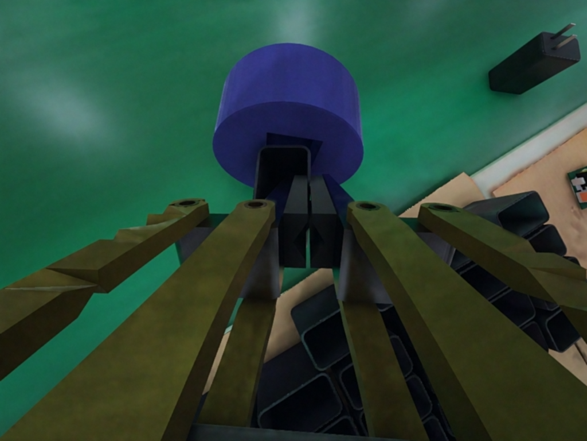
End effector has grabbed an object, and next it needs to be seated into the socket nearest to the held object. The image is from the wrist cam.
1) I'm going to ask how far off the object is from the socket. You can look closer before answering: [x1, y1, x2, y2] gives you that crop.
[230, 100, 340, 210]
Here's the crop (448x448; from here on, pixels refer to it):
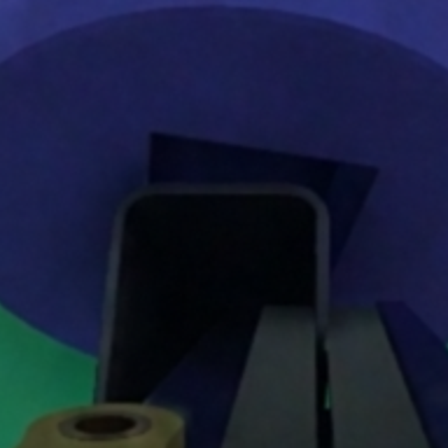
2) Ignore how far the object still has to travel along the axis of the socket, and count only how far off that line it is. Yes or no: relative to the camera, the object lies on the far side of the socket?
Yes
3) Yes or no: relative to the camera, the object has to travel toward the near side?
Yes
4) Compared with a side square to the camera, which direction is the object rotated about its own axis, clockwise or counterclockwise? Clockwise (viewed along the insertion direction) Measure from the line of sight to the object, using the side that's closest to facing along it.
counterclockwise
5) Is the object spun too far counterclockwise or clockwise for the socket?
Counterclockwise
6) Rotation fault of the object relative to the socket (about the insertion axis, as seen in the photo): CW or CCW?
CCW
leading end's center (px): (235, 281)
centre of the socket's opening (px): (237, 260)
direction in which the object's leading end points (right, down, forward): [0.04, -0.95, 0.31]
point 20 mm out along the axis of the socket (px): (231, 367)
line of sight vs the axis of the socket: 56 deg
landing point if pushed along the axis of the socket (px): (235, 271)
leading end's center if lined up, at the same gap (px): (237, 271)
